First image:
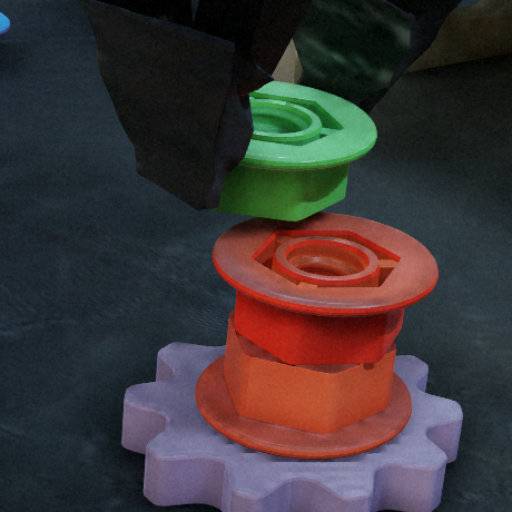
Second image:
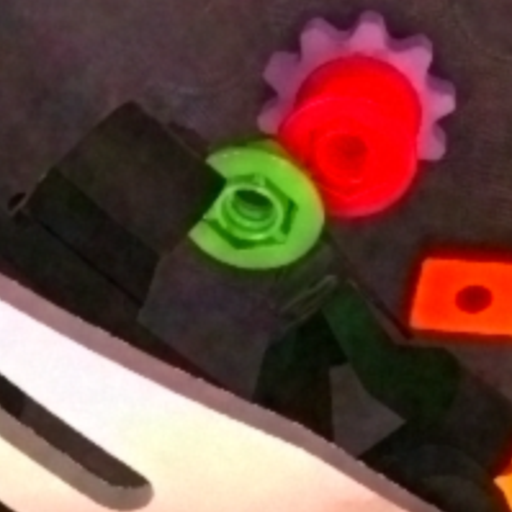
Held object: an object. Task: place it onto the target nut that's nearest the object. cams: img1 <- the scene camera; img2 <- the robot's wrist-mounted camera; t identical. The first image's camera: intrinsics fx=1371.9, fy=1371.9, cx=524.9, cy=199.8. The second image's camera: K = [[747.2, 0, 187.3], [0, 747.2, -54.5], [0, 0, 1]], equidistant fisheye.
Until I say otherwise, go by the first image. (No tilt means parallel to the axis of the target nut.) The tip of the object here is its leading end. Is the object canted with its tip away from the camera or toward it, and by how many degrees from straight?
Tip away from the camera, 2.3°

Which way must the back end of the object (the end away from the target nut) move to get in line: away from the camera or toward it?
Away from the camera

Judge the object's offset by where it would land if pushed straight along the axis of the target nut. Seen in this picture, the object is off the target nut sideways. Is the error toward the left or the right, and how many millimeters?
Toward the left, 11.1 mm

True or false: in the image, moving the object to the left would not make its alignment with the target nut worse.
False

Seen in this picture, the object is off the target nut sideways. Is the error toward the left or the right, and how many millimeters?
Toward the left, 11.1 mm

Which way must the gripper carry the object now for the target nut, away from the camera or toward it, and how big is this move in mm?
Toward the camera, 18.7 mm.

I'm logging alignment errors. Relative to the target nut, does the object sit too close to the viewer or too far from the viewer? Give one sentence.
It sits too far from the viewer.
